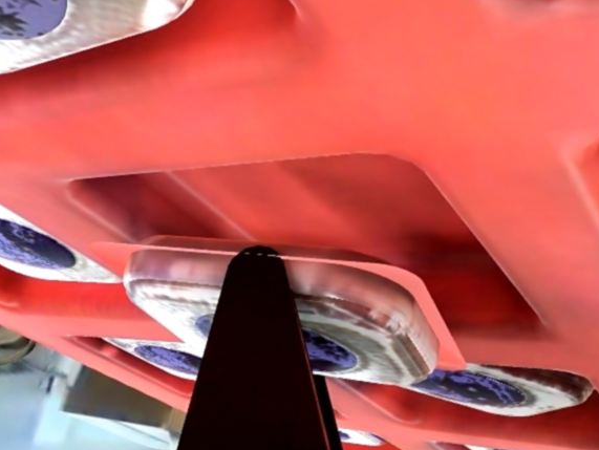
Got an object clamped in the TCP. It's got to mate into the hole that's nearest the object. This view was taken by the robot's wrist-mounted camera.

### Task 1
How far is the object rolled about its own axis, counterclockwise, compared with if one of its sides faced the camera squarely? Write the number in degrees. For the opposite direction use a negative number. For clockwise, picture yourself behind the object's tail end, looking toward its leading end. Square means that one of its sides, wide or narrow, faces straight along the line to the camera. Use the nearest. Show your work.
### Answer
Across its leading end, its midline runs from (169,274) to (428,298)
Square to the camera, that would run from (154,252) to (427,319)
So it's rolled about 24° counterclockwise
So: 24
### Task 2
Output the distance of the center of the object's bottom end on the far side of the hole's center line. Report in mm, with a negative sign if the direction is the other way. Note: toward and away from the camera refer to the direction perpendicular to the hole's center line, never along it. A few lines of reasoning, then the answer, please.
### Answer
Leading end at (288,285), hole at (305,263)
Gap along the axis ≈ 0.8 mm
Pushed straight in, it lands at (289,280)
Its miss has a component of 20.9 px away from the camera
Scale that way ≈ 2.1 px/mm
Offset = 20.9 / 2.1 = 10.0 mm
So: 10.0
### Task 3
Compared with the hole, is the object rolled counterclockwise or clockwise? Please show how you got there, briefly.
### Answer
Across its leading end, its midline runs from (169,274) to (428,298)
Matched to the hole, that would run from (182,283) to (419,287)
So it's rolled about 11° clockwise
So: clockwise
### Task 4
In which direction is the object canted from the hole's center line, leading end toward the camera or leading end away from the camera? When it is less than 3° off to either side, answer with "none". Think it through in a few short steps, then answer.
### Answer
If it were straight, the object would be seen about 72° from end-on
It's seen about 71° from end-on
Its tail end leans 72 - 71 = 1° toward the camera, so its leading end points away from the camera
So: none
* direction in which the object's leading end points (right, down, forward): [0.25, -0.88, 0.40]
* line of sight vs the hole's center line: 70°
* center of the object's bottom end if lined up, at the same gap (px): (304,268)
